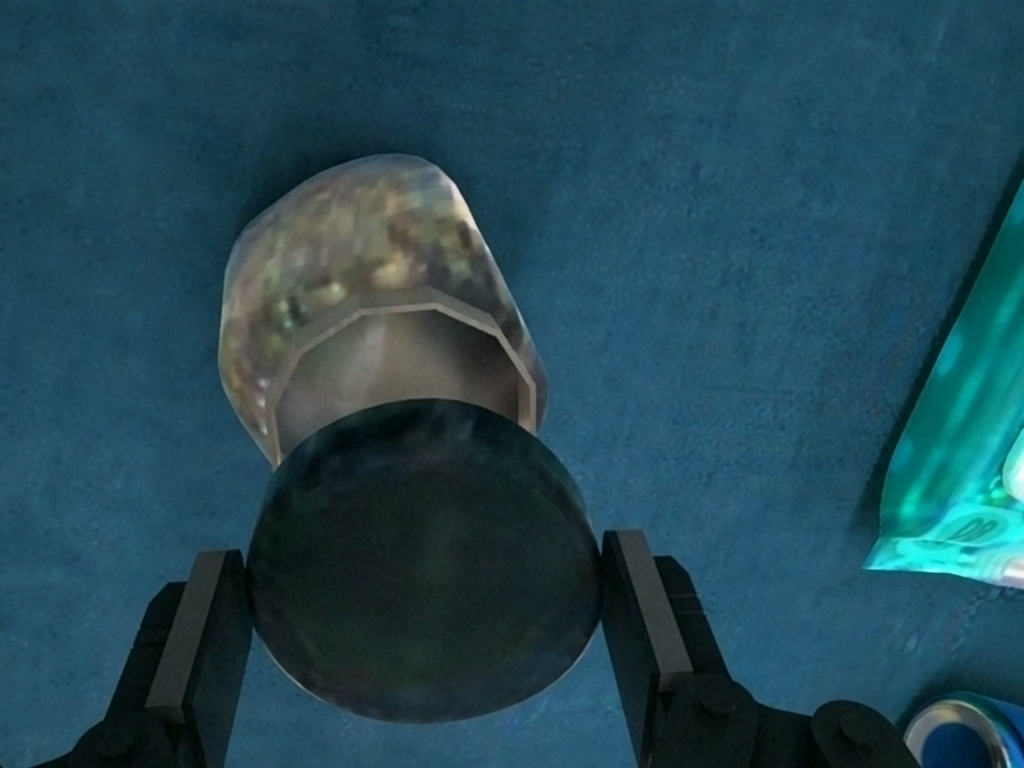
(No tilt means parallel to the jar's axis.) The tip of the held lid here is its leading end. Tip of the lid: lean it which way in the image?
Left

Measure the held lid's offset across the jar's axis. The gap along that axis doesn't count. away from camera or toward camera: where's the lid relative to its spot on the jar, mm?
away from camera, 8.8 mm

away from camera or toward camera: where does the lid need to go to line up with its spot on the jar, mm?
toward camera, 8.8 mm

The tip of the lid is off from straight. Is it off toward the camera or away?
toward
